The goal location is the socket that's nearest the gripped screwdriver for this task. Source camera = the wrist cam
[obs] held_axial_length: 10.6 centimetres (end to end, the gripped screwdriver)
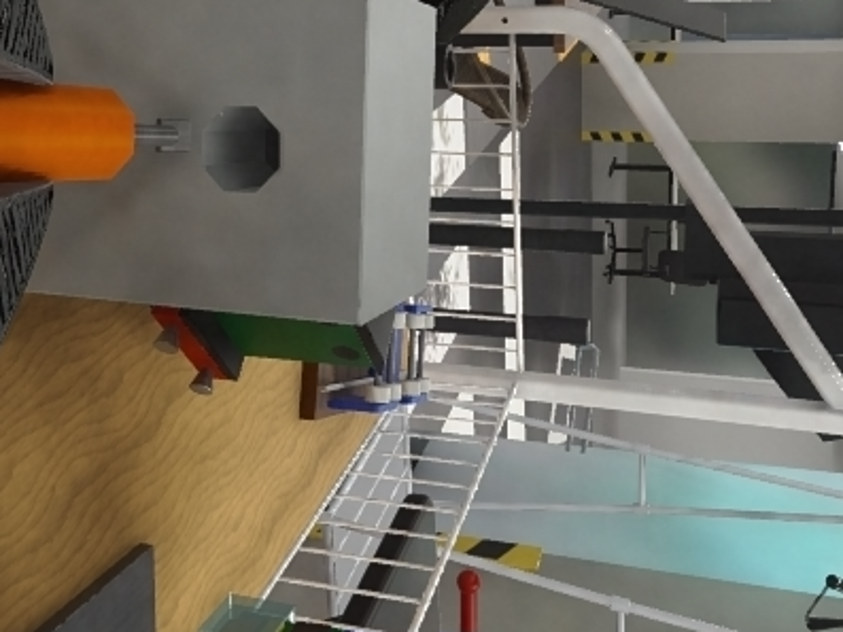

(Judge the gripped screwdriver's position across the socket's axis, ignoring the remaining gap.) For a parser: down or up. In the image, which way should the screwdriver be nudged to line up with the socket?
down
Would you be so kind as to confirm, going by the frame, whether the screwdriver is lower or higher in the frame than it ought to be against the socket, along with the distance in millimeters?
Higher, 3.7 mm
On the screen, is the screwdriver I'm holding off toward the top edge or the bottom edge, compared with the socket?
top
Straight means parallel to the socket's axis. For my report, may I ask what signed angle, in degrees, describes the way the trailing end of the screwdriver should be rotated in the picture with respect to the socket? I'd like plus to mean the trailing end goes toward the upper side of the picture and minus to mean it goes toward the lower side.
-2°
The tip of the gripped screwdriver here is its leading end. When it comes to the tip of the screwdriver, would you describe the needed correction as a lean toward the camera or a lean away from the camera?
Away
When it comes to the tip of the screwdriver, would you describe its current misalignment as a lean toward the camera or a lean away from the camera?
Toward
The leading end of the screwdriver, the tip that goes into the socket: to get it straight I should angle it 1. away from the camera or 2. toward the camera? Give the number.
1
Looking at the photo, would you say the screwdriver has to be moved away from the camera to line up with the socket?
No
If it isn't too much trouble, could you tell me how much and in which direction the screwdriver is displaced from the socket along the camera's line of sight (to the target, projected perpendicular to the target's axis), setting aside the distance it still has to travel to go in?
11.3 mm away from the camera
